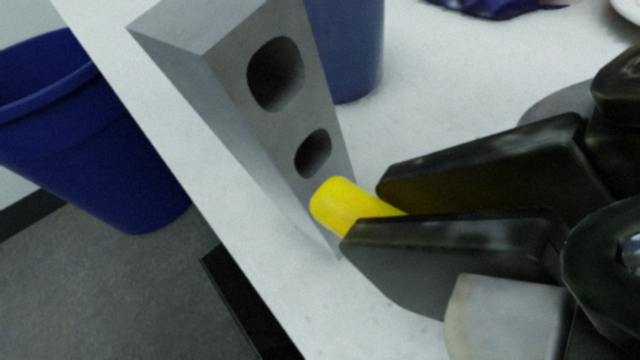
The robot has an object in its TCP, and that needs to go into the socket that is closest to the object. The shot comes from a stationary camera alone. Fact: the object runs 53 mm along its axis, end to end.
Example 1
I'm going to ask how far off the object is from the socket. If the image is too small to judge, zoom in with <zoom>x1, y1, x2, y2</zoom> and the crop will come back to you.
<zoom>220, 90, 390, 260</zoom>
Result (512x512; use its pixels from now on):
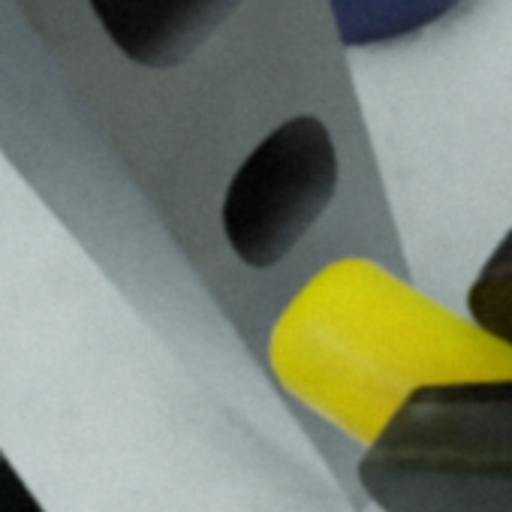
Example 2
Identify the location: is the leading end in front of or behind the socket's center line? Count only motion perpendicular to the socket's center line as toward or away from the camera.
in front
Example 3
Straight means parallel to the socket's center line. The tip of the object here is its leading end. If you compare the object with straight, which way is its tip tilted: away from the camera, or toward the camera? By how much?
Toward the camera, 10 degrees
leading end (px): (304, 310)
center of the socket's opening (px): (283, 194)
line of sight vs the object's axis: 70°
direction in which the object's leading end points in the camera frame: [-0.79, -0.49, 0.36]
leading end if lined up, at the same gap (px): (372, 240)
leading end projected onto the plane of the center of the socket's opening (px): (215, 258)
